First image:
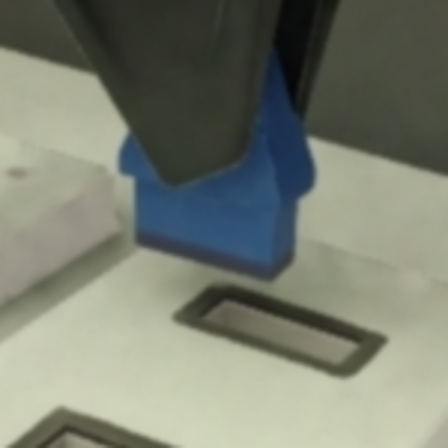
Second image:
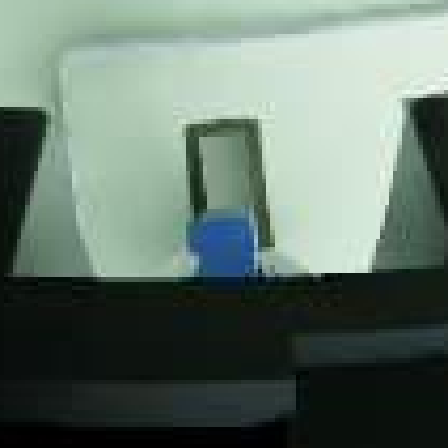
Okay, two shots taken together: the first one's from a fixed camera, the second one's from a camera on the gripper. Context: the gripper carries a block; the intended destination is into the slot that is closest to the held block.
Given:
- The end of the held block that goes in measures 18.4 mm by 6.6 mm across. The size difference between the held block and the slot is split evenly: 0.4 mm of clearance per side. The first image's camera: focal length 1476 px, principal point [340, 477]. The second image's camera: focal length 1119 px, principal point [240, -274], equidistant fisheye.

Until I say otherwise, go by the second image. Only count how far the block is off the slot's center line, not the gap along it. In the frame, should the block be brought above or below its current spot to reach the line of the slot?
Above
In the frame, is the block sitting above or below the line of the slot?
Below
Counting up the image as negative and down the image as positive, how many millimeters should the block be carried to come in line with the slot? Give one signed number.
-10.3 mm
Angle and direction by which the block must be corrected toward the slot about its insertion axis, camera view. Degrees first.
2.6° clockwise
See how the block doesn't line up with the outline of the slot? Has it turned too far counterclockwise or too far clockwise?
counterclockwise
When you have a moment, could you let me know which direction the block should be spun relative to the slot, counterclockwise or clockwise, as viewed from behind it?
Clockwise
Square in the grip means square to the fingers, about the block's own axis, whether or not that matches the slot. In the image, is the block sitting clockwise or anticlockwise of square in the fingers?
anticlockwise
